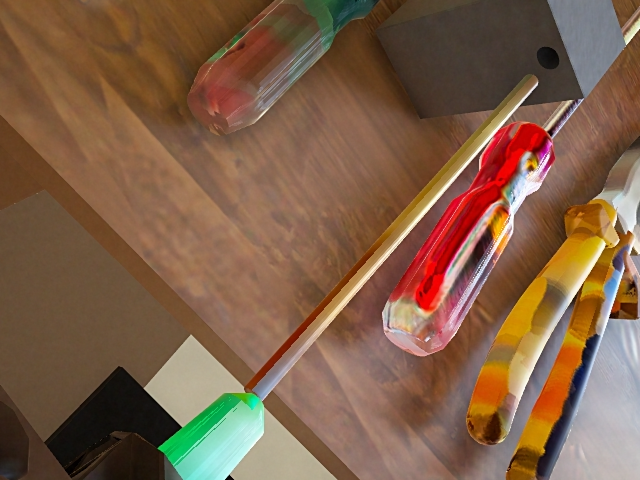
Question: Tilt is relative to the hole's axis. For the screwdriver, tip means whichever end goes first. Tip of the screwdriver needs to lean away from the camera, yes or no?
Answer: No
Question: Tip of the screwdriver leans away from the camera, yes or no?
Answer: Yes
